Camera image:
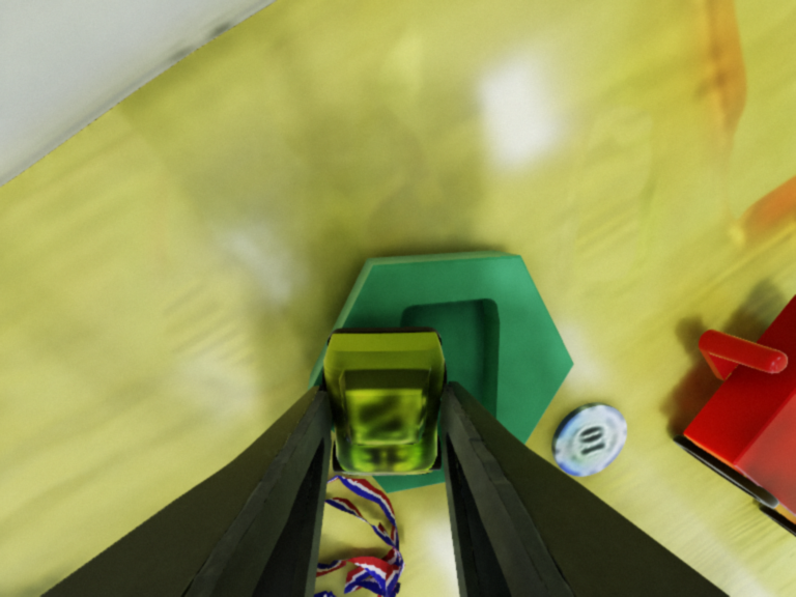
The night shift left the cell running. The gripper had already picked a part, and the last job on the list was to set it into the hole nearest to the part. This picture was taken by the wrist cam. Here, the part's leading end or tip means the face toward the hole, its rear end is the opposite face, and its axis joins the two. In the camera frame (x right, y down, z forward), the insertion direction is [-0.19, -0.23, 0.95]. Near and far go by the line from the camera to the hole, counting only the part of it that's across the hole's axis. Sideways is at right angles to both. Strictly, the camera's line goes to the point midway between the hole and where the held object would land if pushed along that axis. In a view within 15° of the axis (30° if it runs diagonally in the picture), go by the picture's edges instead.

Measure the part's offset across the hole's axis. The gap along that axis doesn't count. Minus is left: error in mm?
-22.8 mm
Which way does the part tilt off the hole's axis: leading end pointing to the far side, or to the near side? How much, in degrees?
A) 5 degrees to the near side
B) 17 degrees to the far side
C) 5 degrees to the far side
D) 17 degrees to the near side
A
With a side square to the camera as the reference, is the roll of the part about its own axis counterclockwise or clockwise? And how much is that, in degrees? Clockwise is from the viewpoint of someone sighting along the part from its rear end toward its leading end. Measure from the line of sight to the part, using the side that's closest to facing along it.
Counterclockwise, 2 degrees
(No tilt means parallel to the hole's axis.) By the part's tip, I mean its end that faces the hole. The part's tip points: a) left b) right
b
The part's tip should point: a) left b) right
a
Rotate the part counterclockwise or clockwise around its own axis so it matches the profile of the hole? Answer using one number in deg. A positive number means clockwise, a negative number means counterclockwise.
-1
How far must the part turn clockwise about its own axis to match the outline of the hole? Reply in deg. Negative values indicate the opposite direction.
-1
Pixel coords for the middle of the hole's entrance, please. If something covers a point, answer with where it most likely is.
[450, 381]
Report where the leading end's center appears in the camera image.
[386, 403]
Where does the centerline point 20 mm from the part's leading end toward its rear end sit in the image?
[385, 455]
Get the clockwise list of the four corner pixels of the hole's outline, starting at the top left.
[397, 306], [501, 297], [495, 444], [403, 460]
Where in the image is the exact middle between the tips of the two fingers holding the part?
[386, 400]
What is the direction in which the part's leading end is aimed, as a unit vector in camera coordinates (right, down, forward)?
[-0.02, -0.40, 0.92]
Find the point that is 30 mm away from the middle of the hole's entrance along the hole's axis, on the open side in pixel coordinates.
[488, 434]
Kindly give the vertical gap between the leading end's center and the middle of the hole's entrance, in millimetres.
8.0 mm
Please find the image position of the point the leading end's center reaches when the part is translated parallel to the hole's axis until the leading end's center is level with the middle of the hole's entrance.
[383, 390]
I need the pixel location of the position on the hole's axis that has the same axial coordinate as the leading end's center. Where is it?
[458, 393]
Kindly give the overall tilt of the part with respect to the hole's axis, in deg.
14 degrees
